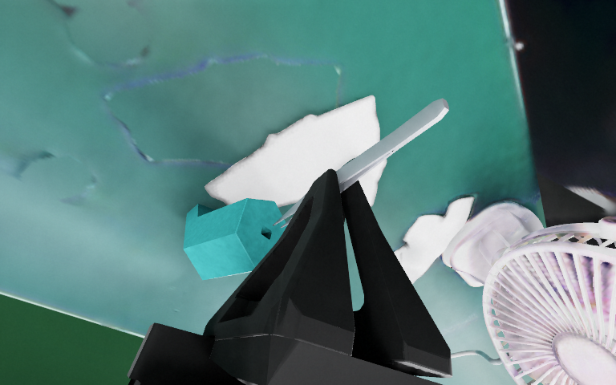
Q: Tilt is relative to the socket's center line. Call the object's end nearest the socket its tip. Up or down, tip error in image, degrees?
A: Down 11°

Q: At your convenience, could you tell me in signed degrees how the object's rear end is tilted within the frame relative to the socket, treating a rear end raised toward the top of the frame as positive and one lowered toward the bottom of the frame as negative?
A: +11°

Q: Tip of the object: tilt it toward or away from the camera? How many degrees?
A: Toward, 19°

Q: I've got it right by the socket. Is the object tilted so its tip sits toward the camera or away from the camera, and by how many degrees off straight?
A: Tip away from the camera, 19°

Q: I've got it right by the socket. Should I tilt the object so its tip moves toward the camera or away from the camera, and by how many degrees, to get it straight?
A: Tip toward the camera, 19°

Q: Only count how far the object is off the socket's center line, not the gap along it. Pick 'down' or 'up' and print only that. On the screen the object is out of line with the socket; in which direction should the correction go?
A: down

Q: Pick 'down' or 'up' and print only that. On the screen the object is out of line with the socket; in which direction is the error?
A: up

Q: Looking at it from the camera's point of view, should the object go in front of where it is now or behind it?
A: front

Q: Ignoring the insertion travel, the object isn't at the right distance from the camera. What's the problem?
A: It's too far from the camera.
